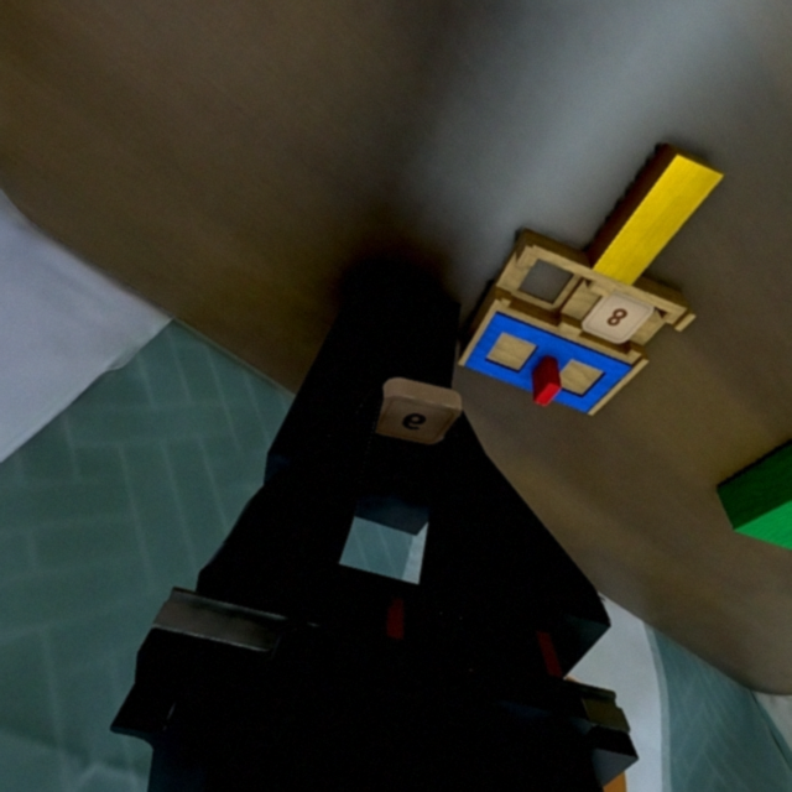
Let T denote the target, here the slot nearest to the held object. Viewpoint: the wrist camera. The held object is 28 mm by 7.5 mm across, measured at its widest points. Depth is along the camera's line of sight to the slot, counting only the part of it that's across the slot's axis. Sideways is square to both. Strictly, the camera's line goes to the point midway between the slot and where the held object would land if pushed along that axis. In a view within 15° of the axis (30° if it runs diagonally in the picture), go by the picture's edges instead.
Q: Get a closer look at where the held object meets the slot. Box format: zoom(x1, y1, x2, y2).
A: zoom(330, 330, 480, 480)
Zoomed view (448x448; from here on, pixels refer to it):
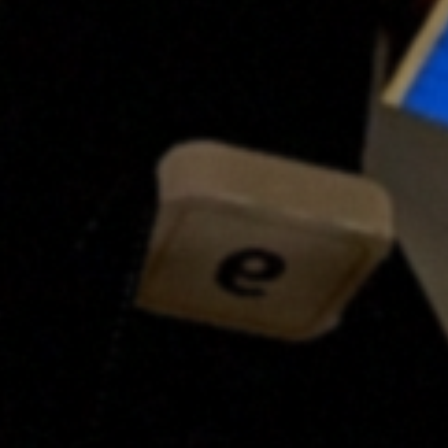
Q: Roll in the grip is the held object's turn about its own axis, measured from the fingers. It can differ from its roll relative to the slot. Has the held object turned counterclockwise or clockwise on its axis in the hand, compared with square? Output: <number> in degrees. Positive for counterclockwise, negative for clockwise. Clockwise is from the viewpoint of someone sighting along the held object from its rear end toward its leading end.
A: +6
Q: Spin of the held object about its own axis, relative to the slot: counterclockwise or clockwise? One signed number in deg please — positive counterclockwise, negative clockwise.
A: +8
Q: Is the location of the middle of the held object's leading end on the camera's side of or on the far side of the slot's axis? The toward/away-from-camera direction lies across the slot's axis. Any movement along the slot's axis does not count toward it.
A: Far side
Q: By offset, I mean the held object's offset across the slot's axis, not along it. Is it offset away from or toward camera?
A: Away
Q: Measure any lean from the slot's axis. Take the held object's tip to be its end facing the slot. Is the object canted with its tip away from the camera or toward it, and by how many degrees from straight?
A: Tip away from the camera, 8°
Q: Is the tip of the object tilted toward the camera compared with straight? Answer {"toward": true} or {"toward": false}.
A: {"toward": false}
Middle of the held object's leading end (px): (217, 302)
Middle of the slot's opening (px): (195, 313)
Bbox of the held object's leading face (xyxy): [123, 258, 306, 346]
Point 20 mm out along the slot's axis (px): (244, 215)
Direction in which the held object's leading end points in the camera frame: [-0.28, 0.54, 0.79]
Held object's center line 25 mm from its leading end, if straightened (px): (283, 176)
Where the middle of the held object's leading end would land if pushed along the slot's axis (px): (213, 310)
